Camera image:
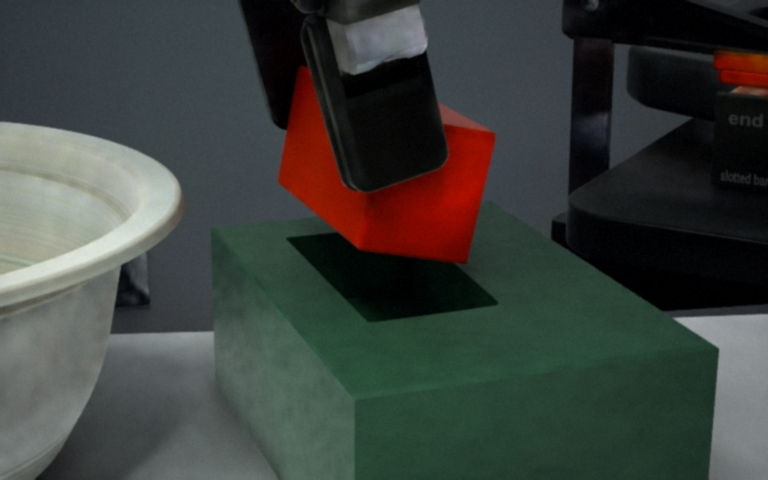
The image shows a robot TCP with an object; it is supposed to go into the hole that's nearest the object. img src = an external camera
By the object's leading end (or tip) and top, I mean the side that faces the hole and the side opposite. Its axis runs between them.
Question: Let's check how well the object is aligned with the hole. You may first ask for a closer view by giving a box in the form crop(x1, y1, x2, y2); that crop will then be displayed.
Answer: crop(200, 30, 630, 460)
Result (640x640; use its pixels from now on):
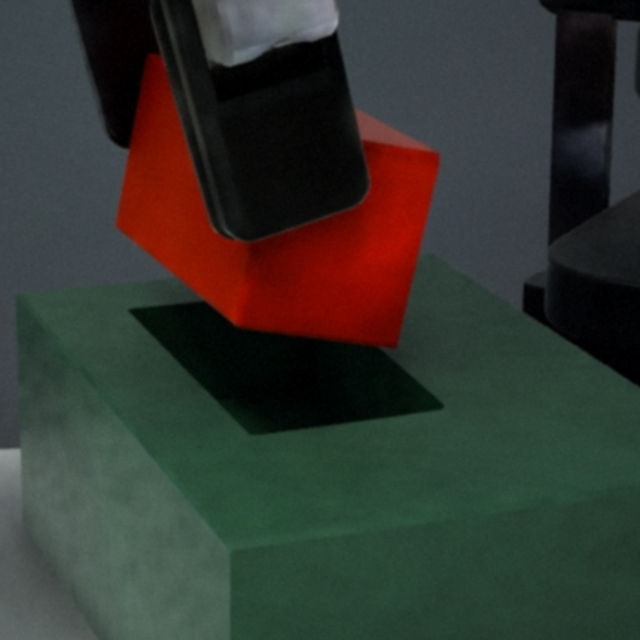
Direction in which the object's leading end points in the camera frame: [-0.22, 0.95, 0.22]
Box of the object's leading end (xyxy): [114, 230, 396, 347]
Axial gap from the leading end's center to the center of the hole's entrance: 9 mm
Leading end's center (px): (255, 288)

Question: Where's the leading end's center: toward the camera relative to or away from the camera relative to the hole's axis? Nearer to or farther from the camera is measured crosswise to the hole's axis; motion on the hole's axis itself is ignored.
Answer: Away

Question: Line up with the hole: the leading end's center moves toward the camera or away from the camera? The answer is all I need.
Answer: Toward
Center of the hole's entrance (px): (285, 355)

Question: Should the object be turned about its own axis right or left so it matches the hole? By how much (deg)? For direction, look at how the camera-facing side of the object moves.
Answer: Left, 1 deg
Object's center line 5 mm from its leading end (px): (262, 257)
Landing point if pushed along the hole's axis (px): (255, 346)

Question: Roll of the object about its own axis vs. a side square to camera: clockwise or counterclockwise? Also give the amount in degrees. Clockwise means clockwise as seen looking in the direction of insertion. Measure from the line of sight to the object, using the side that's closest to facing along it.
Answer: Counterclockwise, 24 deg

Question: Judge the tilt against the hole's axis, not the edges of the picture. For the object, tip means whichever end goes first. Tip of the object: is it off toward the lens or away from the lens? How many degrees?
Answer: Toward the lens, 5°

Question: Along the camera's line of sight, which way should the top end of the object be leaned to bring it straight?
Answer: Toward the camera

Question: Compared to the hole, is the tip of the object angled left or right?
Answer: Left.

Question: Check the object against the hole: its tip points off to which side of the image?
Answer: Left
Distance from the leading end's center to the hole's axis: 6 mm
